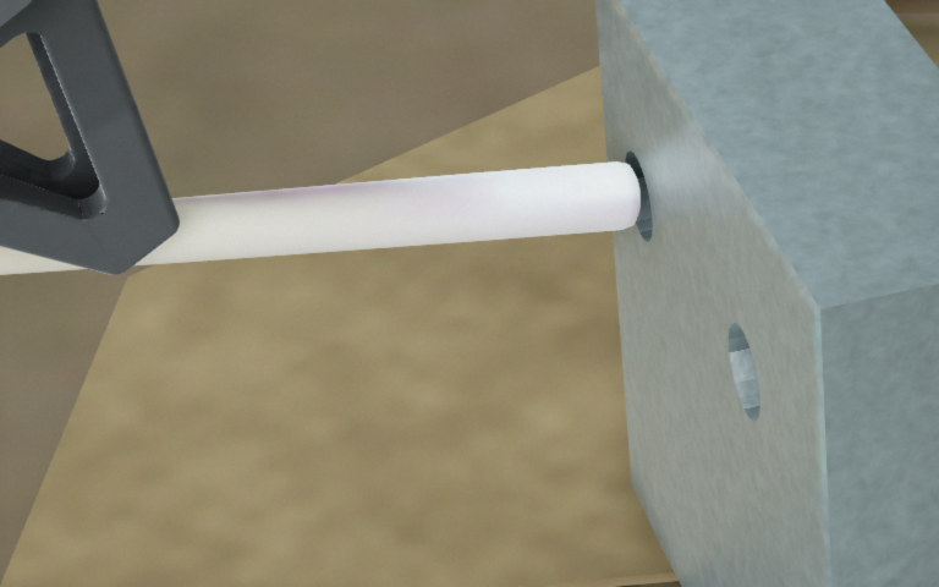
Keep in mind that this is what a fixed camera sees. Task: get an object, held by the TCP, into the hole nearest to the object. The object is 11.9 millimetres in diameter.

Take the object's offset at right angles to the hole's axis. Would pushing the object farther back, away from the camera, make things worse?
No

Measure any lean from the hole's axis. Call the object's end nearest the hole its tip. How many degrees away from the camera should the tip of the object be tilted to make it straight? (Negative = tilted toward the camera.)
-6°

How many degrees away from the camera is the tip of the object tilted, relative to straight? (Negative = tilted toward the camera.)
6°

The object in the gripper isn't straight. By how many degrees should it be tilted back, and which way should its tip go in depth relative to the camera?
6°, tip toward the camera

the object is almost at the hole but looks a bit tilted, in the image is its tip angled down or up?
its tip is angled down.

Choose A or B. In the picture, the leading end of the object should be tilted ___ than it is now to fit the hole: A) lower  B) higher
B
